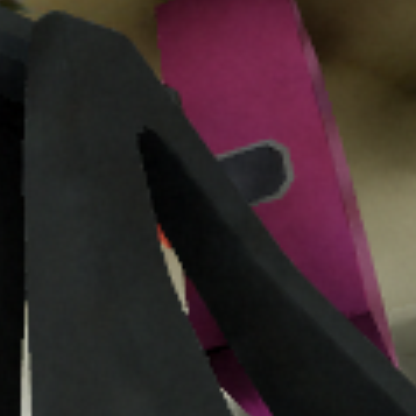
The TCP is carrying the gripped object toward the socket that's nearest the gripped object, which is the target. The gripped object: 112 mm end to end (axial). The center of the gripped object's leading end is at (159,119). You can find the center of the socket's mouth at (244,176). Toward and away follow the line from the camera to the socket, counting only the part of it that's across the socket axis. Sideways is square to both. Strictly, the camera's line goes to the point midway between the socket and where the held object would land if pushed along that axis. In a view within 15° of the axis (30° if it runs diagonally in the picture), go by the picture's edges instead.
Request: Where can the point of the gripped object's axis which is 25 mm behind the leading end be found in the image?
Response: (27,63)
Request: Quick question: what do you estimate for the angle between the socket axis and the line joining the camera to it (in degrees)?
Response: 38°
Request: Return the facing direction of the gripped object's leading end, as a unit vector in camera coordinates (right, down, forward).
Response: [0.57, 0.26, 0.78]
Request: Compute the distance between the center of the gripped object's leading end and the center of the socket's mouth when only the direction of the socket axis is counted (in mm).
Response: 22.4 mm
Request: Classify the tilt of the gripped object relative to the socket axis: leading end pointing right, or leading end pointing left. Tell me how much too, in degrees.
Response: Right, 20°
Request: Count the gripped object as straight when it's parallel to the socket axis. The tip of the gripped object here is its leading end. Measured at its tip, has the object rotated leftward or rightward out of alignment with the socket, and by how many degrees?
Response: Rightward, 20°
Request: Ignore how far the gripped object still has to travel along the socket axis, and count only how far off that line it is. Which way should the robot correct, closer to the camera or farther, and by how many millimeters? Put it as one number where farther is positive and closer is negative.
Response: +1.9 mm
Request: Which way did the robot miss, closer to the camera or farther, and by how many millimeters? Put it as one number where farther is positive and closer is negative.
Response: -1.9 mm
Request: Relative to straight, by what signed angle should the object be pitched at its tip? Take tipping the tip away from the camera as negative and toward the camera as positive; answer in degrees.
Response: +11°
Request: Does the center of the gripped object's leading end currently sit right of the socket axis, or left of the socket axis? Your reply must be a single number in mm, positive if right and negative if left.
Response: -6.1
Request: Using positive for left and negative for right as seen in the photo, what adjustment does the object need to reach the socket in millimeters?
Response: -6.1 mm
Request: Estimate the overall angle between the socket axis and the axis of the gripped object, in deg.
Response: 23°
